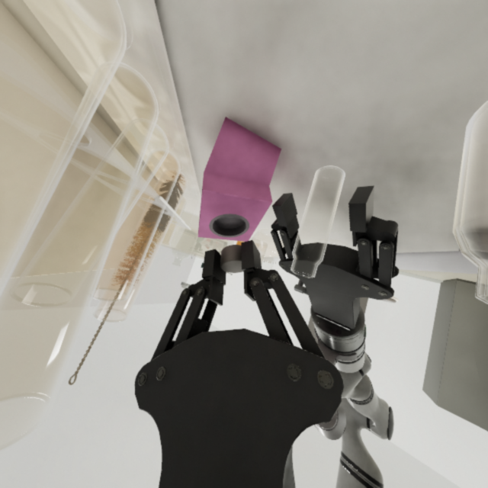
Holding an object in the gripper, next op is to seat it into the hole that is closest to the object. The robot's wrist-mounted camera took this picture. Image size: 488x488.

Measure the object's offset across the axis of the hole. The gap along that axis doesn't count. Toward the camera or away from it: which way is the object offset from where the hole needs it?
Away
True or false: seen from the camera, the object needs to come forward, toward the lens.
True
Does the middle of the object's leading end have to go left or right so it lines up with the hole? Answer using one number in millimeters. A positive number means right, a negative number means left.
-3.6
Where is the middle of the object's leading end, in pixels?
[235, 252]
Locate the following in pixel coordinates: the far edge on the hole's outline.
[229, 235]
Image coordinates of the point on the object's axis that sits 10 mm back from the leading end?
[235, 264]
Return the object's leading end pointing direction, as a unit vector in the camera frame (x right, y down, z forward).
[-0.04, -0.83, 0.56]
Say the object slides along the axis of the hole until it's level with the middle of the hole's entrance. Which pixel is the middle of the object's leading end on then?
[234, 229]
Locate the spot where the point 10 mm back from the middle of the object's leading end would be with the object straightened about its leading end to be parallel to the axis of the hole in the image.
[235, 264]
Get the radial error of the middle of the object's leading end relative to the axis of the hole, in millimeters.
5.0 mm
